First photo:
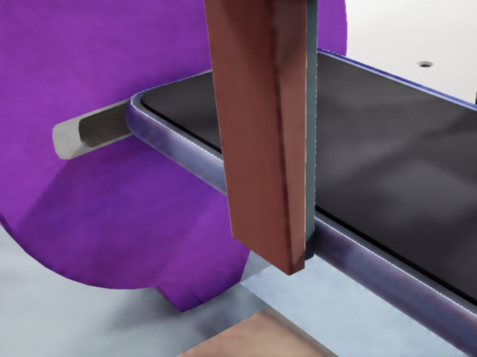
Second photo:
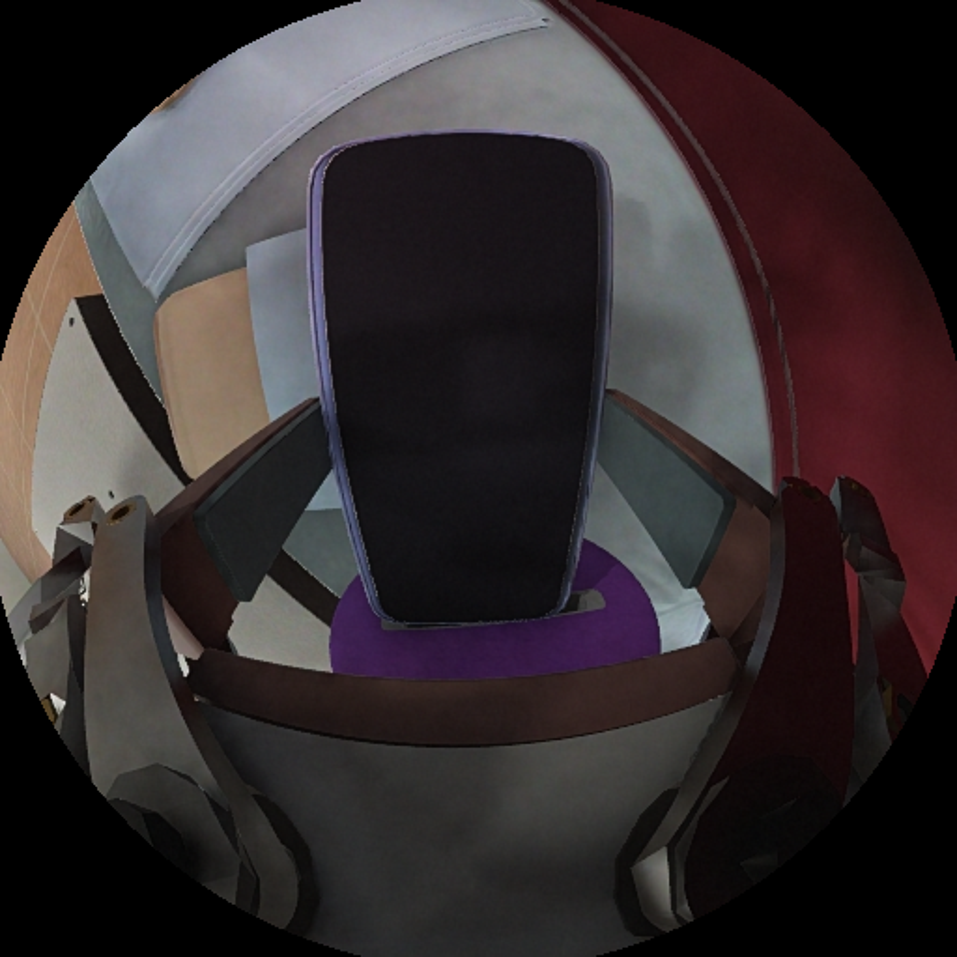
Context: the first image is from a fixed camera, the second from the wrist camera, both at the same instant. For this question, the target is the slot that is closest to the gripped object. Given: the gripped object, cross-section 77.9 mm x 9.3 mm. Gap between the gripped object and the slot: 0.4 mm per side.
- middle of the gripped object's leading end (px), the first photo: (218, 79)
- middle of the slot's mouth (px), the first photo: (190, 94)
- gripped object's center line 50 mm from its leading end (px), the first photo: (324, 130)
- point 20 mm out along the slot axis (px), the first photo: (228, 114)
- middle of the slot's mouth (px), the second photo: (495, 612)
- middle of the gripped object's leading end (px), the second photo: (470, 617)
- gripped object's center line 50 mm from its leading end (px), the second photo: (466, 517)
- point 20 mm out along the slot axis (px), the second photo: (496, 578)
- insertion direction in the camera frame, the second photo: [0.02, 0.89, 0.46]
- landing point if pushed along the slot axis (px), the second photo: (470, 618)
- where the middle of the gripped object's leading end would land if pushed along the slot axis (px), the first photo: (217, 79)
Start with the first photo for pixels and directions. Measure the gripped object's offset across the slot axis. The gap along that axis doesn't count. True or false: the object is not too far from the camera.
False
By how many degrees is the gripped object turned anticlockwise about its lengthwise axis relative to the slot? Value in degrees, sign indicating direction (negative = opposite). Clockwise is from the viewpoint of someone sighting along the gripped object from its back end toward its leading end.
-3
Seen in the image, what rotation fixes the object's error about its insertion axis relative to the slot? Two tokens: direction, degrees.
anticlockwise 3
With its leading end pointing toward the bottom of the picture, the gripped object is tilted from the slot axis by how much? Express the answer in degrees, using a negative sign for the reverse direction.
0
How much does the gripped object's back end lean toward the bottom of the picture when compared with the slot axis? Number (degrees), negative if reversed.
0
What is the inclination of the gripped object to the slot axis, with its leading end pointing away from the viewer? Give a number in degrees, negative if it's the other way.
1
